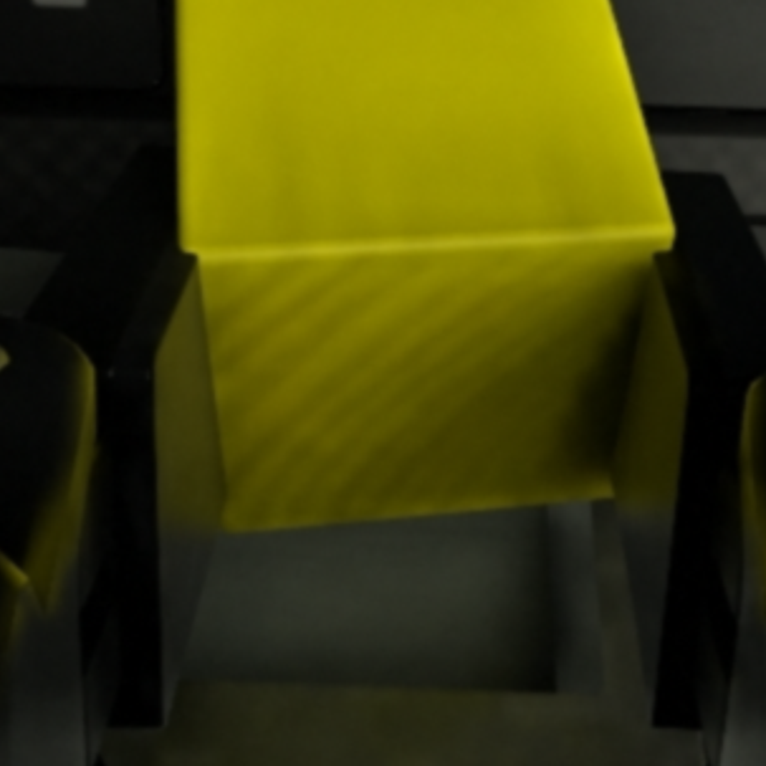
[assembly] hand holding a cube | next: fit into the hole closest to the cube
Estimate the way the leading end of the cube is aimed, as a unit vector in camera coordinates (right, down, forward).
[-0.13, 0.65, 0.75]
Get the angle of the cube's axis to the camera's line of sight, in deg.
39
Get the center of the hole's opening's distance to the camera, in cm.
11.8 cm
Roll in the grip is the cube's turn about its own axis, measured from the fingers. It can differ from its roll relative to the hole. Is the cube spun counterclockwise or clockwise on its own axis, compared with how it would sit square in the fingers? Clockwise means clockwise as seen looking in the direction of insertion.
counterclockwise
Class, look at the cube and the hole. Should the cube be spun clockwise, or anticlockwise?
clockwise
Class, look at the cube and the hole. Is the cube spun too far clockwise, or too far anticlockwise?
anticlockwise
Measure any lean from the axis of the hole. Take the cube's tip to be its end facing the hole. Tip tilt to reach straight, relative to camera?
5° toward the camera.
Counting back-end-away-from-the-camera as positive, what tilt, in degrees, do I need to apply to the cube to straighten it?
5 degrees
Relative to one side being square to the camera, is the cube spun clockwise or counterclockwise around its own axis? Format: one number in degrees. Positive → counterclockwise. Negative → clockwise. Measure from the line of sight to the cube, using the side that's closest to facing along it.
7
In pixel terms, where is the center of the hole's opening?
(393, 501)
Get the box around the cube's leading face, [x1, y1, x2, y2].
[208, 207, 623, 540]
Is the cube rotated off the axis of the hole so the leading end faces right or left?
right
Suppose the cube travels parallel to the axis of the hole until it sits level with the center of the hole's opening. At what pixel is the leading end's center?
(401, 386)
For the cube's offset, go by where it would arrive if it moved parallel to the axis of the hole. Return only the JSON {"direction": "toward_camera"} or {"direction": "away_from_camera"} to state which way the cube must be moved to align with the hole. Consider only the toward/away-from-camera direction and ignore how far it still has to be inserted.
{"direction": "toward_camera"}
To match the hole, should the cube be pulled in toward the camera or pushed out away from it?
Pulled in
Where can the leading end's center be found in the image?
(405, 356)
